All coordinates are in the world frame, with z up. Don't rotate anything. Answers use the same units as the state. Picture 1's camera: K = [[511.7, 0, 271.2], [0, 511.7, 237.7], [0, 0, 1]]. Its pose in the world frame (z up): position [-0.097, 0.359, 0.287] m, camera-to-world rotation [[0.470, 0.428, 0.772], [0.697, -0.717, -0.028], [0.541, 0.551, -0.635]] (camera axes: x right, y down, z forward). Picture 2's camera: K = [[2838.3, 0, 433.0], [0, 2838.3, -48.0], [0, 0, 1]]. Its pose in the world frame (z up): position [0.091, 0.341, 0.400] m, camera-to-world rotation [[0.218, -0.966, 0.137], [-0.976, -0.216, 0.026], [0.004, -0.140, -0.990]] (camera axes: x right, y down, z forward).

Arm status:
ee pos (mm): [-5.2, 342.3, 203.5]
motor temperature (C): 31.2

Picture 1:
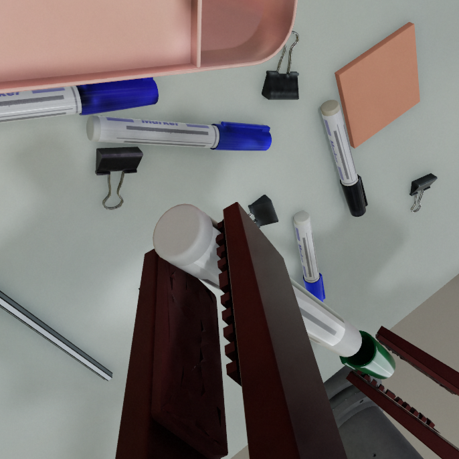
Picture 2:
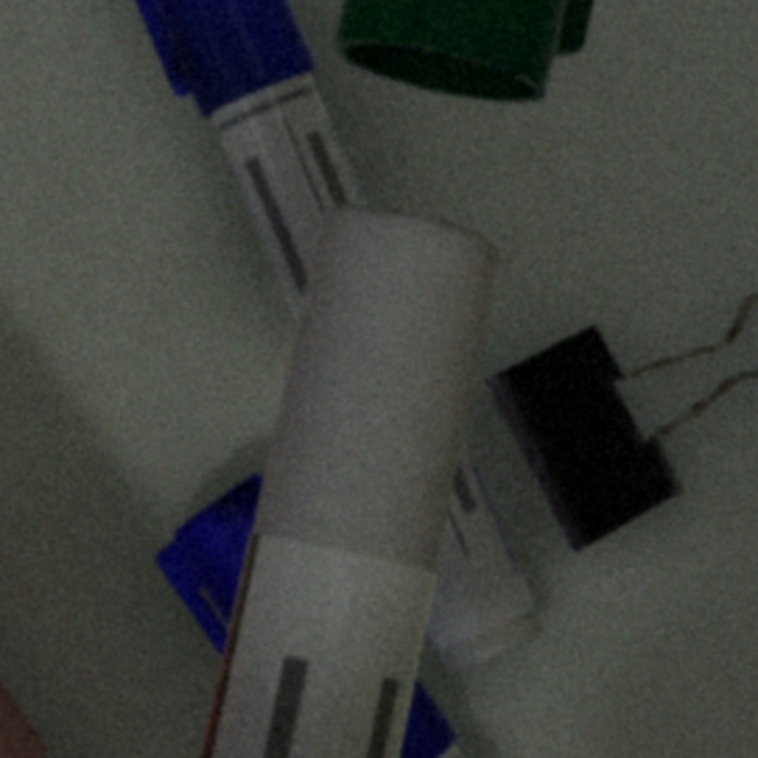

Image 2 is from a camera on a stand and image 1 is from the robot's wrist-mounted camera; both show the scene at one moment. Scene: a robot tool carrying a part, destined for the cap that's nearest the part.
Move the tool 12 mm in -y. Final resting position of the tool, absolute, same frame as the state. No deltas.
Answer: [-5.2, 330.3, 203.5]
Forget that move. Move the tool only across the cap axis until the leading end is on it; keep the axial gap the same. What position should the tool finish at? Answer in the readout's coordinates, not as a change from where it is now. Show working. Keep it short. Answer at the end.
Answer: Now at [-5.2, 342.3, 203.5]
Move by [0.2, 0.5, 1.9]
x: -5.2 + 0.2 = -5.0
y: 342.3 + 0.5 = 342.8
z: 203.5 + 1.9 = 205.4
Answer: [-5.0, 342.8, 205.4]
